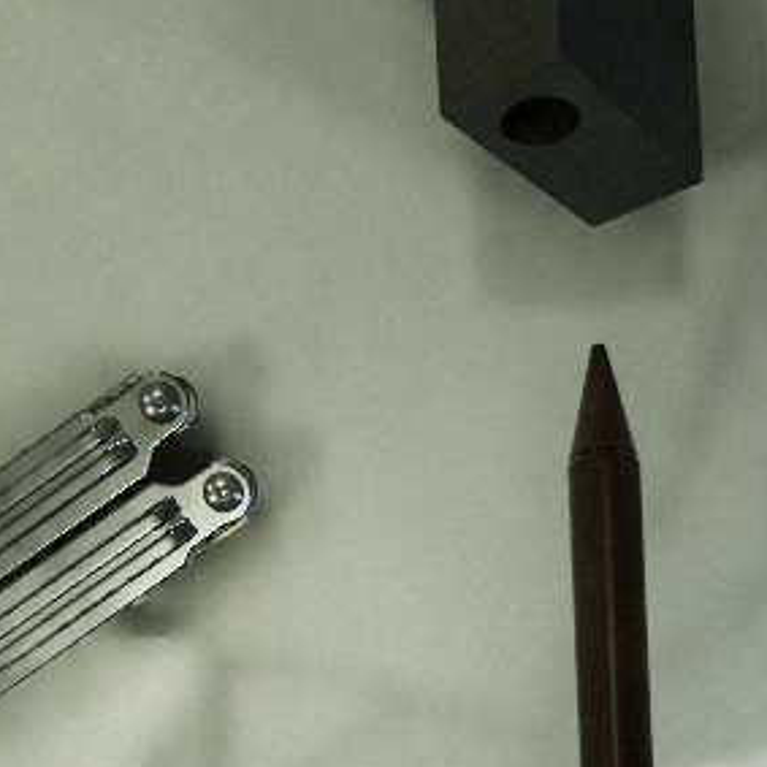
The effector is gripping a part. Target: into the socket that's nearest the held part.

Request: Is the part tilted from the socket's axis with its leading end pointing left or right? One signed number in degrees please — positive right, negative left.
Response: 0

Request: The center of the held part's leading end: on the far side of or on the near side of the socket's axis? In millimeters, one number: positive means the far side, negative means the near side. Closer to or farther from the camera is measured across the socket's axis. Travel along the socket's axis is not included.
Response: -0.7

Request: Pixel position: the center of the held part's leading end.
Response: (598,345)

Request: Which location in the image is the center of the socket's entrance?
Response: (540,122)

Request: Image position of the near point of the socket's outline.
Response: (538,96)

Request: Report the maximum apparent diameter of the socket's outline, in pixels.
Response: 81 px

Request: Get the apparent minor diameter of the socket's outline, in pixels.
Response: 48 px

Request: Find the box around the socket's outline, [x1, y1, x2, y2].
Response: [499, 96, 580, 146]

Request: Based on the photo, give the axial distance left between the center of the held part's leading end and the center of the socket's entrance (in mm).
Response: 33.9 mm

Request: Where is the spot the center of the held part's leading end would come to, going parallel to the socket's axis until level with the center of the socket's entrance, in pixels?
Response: (586,113)
